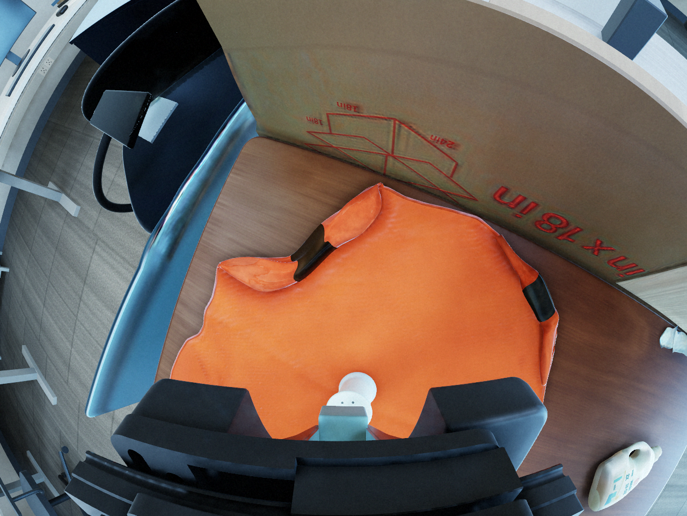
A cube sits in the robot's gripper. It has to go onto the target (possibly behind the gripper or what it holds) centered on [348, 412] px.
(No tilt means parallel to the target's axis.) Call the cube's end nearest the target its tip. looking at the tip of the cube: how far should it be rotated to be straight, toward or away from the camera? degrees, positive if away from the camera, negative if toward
-10°
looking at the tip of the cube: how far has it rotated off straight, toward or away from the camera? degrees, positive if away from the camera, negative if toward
+10°
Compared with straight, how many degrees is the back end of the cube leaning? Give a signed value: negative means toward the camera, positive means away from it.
-10°
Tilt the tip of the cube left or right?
Right
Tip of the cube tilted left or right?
Left
